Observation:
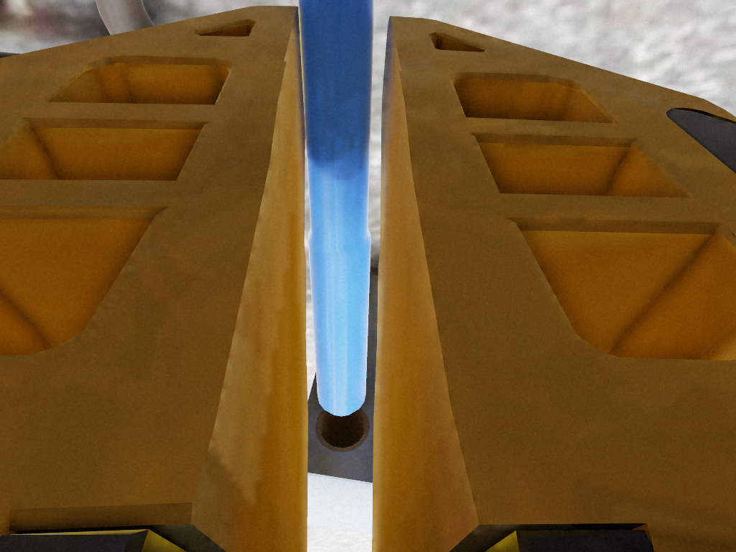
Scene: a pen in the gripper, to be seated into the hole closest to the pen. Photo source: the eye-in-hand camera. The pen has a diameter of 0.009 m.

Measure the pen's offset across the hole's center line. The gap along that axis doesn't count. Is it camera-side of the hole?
Yes.

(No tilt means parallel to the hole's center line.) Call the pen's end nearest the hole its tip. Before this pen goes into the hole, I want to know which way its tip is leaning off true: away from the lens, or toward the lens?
Toward the lens

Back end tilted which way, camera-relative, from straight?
Away from the camera.
